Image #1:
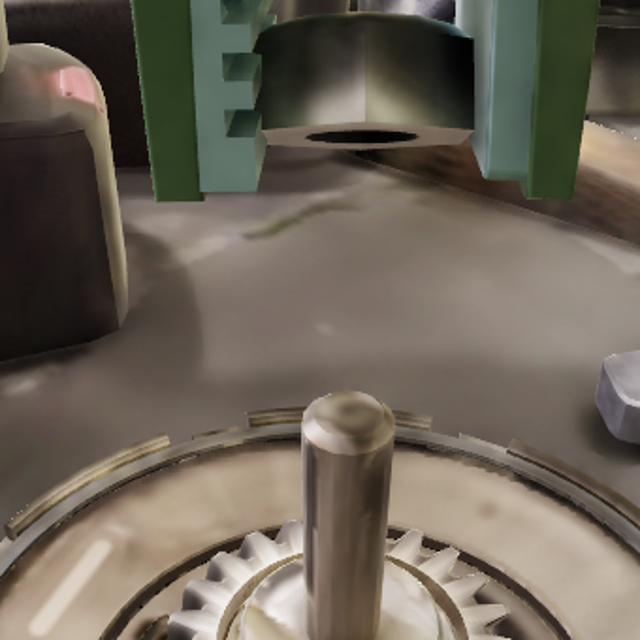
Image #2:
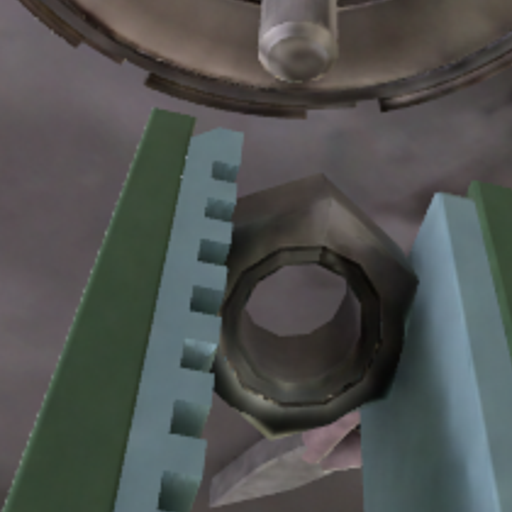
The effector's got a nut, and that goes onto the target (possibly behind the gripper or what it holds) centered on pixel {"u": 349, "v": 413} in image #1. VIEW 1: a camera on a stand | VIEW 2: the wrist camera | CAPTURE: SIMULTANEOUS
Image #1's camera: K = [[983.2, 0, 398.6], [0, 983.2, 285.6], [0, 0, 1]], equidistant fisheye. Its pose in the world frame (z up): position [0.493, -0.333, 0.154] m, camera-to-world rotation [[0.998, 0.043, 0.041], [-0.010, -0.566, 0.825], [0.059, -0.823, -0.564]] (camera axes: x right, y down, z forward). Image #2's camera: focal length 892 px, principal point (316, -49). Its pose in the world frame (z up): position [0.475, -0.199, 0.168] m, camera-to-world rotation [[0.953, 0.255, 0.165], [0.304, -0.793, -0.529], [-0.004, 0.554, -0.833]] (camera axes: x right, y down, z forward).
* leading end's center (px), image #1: (362, 137)
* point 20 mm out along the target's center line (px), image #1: (355, 236)
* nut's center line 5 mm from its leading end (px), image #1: (362, 75)
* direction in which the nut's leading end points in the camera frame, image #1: [0.01, 1.00, 0.04]
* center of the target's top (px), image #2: (297, 59)
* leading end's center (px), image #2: (293, 282)
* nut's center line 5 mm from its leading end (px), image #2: (298, 307)
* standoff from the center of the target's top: 29.2 mm
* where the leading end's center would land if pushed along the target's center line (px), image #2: (299, 58)
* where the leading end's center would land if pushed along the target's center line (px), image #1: (351, 412)

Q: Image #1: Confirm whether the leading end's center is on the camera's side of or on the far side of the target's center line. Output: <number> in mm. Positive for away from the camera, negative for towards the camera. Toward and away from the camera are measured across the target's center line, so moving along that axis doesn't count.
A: 0.2

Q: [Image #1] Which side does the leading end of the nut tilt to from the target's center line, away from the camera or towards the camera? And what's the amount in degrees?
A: 32° towards

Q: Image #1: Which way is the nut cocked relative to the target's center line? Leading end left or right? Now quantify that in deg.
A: 3° right

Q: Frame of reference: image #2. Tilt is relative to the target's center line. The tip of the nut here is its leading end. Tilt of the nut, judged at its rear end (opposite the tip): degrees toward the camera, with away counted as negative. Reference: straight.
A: 32°

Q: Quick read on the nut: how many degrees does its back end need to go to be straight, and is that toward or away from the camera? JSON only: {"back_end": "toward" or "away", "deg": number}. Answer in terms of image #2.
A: {"back_end": "away", "deg": 32}
